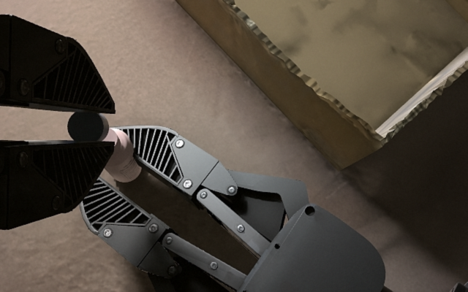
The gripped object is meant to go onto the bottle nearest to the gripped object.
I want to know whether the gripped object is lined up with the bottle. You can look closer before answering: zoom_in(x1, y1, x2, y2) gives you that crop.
zoom_in(50, 90, 150, 190)
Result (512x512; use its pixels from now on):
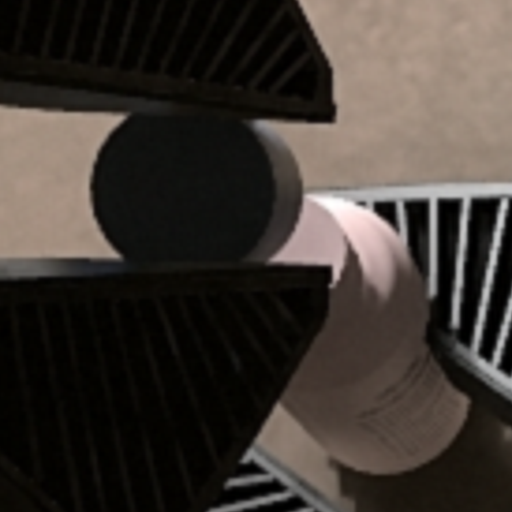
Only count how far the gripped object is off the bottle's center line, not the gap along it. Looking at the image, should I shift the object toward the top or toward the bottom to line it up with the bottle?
Shift it toward the bottom of the image.
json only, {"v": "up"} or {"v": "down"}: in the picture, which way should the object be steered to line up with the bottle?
{"v": "down"}
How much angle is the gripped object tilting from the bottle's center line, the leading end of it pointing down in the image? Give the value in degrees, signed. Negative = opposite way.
-15
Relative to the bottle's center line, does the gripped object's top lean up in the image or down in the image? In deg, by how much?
down, 15°
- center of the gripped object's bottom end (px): [219, 193]
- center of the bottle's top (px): [285, 252]
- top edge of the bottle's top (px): [289, 193]
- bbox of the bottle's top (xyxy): [224, 194, 346, 309]
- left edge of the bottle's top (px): [223, 250]
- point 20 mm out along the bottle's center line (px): [243, 195]
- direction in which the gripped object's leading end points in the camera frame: [-0.09, -0.02, 1.00]
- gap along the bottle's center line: 14.1 mm
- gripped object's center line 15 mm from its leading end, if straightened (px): [181, 144]
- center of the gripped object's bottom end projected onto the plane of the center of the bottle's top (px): [250, 233]
